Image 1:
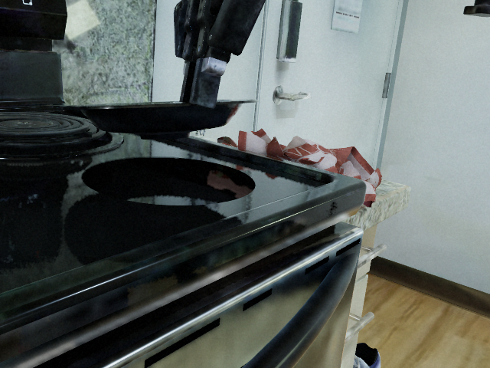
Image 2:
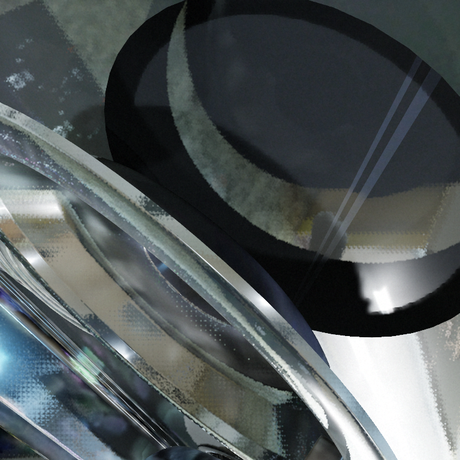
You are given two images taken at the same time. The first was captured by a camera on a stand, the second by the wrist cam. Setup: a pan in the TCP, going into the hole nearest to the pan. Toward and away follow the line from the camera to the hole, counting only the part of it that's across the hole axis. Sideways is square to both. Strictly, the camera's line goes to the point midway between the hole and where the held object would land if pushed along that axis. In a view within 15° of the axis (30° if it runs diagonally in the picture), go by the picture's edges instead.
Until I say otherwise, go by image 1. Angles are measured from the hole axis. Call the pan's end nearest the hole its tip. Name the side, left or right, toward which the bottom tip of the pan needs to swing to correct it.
left
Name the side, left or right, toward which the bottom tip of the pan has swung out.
right
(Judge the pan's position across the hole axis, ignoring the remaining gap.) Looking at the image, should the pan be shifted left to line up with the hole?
No
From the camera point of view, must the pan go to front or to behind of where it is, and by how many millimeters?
To front, 9.9 mm
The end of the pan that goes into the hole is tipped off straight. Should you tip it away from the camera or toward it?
away
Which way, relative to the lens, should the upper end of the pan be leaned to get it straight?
Toward the lens
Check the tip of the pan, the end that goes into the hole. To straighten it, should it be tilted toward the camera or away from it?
Away from it
